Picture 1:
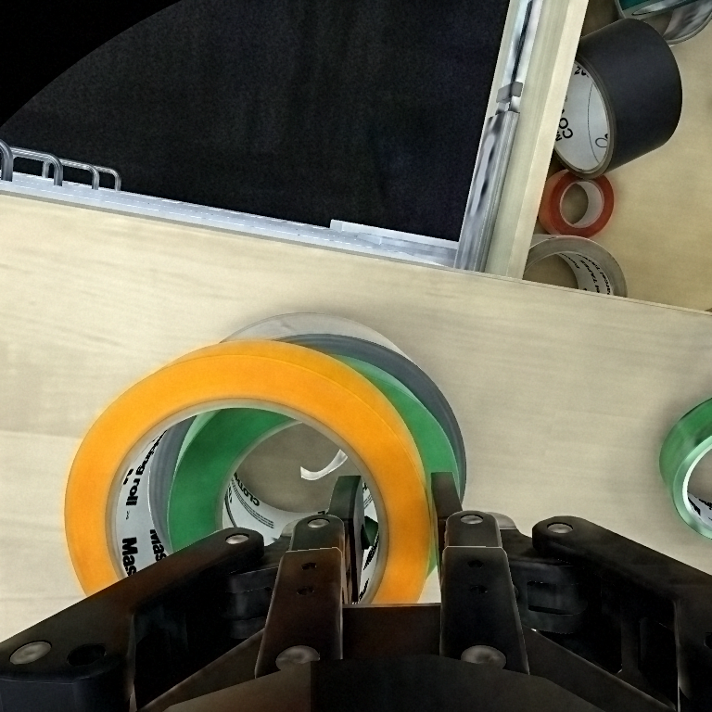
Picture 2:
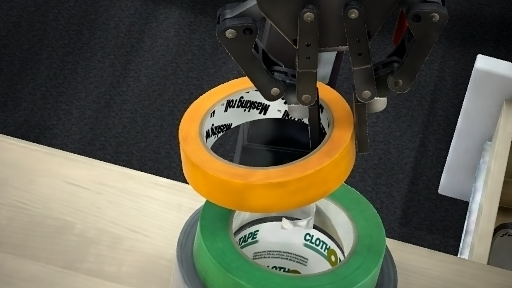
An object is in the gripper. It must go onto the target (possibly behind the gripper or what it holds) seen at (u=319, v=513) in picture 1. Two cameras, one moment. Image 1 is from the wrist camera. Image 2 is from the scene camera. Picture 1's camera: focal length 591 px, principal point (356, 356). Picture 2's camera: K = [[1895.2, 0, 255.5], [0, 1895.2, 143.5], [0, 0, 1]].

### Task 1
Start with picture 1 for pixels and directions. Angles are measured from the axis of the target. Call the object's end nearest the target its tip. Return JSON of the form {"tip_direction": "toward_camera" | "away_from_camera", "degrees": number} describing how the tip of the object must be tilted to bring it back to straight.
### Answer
{"tip_direction": "toward_camera", "degrees": 3}
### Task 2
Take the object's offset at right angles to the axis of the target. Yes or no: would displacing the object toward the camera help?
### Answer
No
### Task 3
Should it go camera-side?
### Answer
No.
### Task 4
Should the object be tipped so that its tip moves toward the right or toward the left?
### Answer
Its tip should move toward the left.
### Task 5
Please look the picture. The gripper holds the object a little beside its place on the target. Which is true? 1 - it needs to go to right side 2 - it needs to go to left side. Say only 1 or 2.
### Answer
1
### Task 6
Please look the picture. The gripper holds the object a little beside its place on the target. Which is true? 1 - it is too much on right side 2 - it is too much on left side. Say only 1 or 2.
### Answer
2
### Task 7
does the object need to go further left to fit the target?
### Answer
no
